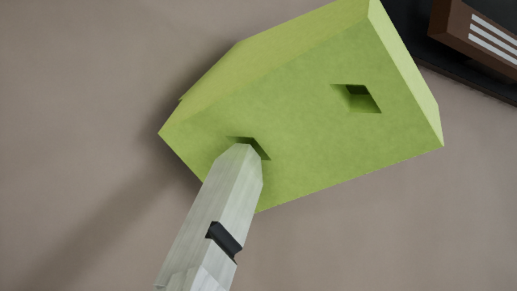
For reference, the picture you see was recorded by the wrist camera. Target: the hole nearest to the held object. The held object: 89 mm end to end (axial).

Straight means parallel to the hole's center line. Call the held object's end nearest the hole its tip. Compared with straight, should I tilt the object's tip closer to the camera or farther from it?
Closer to the camera.
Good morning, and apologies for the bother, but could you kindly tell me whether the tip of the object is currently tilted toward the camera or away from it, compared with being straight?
Away
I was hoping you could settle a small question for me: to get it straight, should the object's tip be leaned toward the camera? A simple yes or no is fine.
Yes
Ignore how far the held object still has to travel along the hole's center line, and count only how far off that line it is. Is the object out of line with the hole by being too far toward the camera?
Yes
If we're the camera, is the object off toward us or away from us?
toward us
